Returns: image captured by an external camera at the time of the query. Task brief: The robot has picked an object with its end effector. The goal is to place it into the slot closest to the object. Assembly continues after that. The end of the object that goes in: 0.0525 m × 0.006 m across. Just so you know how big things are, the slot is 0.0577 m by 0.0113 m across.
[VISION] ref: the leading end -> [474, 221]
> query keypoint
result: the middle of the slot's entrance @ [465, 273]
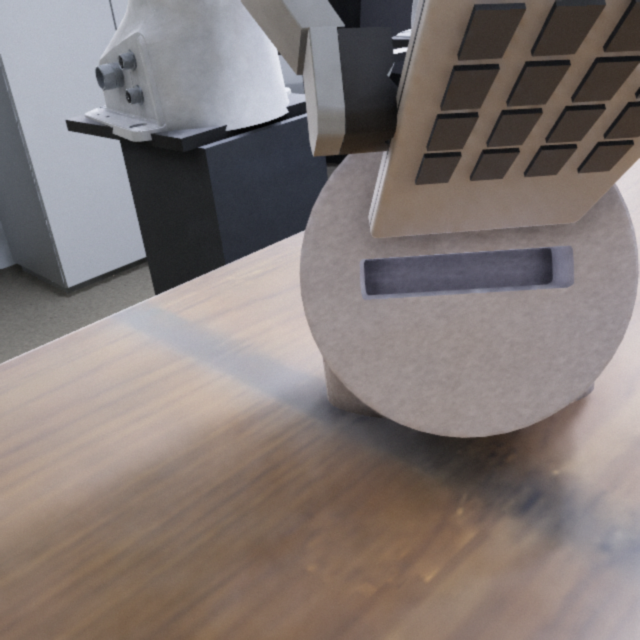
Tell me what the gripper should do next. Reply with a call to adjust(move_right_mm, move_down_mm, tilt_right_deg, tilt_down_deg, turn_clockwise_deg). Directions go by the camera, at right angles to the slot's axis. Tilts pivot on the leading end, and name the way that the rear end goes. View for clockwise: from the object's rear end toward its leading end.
adjust(0.1, 12.9, -8, 21, 3)

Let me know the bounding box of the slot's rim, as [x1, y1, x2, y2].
[358, 245, 574, 300]

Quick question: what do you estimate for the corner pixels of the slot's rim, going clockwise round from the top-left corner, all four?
[358, 259], [573, 245], [574, 287], [361, 300]

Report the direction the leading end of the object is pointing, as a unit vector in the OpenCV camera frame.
[-0.04, 0.28, 0.96]

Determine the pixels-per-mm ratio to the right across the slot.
3.7

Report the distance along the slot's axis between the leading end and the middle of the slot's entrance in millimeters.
Can't tell exactly when looking along the axis: about 12 to 33 mm. A look from the side would settle it.
